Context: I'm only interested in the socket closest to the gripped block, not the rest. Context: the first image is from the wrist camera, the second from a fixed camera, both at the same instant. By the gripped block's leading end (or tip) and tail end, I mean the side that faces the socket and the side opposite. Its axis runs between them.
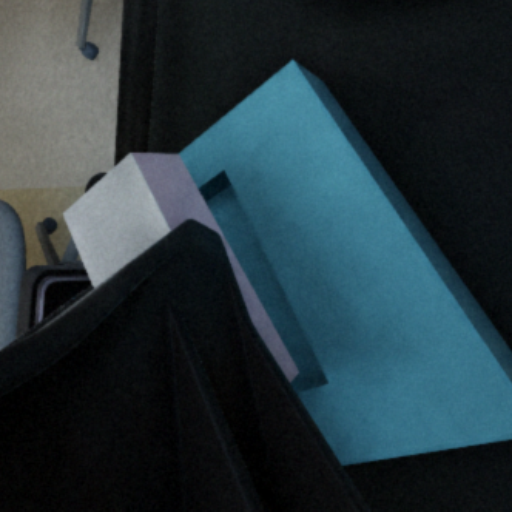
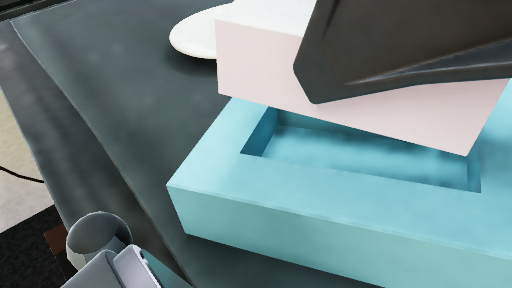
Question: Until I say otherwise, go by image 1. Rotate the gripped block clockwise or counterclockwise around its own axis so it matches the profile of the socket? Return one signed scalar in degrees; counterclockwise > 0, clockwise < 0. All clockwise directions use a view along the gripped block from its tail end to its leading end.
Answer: 0.0
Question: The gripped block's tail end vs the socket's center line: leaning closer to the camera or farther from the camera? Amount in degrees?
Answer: closer, 3.1°
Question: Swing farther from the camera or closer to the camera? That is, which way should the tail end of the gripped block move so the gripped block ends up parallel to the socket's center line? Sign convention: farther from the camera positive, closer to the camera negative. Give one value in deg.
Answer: 3.1
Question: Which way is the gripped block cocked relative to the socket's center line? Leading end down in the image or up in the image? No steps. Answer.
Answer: up
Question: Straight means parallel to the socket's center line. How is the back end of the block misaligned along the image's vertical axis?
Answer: Tilted down
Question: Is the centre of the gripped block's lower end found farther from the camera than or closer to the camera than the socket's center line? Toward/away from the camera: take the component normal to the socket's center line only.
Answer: farther
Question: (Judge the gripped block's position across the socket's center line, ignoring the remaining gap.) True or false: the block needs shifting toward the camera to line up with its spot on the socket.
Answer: True
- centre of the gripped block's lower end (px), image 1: [191, 276]
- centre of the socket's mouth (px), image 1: [226, 285]
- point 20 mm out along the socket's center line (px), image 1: [190, 291]
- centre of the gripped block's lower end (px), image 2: [344, 90]
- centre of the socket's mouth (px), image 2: [357, 134]
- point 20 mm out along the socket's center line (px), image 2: [359, 82]
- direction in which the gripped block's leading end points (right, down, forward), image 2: [-0.02, 0.74, 0.68]
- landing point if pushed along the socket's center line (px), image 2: [343, 132]
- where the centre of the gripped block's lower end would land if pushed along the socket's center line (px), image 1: [221, 273]
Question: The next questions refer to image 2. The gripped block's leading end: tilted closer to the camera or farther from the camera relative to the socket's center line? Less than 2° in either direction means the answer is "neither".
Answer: neither
